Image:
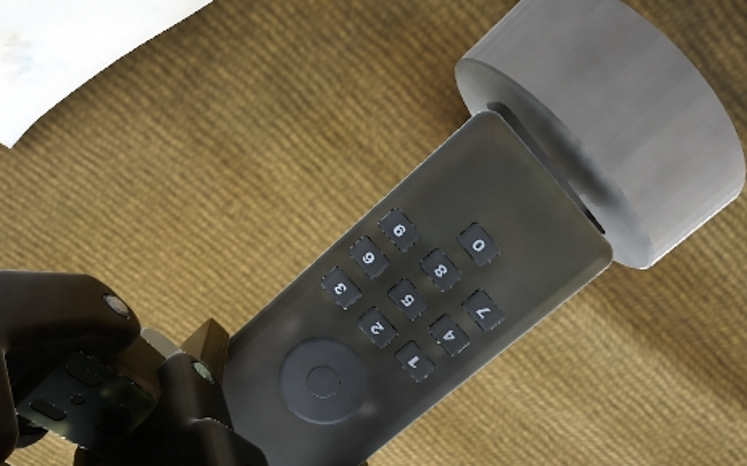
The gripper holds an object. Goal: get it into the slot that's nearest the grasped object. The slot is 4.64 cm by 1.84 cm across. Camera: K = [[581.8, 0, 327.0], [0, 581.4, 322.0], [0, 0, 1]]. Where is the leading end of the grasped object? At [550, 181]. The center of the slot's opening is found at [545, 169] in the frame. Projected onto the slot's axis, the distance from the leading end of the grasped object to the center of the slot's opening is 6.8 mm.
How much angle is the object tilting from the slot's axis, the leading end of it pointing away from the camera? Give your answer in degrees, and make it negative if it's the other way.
0

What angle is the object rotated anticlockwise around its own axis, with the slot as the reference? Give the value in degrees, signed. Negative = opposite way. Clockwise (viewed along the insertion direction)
12

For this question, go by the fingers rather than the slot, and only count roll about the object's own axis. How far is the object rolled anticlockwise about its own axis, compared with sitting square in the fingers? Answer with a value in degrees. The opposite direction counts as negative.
13

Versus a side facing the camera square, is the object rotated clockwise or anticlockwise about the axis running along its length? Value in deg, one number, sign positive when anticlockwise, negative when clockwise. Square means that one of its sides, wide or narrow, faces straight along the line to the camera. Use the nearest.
-7

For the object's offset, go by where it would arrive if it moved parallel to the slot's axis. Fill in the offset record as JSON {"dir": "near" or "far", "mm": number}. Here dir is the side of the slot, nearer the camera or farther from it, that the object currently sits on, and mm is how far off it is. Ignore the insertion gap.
{"dir": "near", "mm": 26.0}

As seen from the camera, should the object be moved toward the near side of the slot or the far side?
far

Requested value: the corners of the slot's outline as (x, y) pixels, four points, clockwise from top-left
[482, 102], [504, 101], [610, 237], [579, 225]

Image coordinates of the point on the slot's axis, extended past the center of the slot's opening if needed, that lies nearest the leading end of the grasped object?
[525, 186]

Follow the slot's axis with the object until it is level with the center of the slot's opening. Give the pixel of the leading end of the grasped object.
[574, 159]

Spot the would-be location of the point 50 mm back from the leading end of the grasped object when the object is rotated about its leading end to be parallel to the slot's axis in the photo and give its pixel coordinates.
[385, 325]
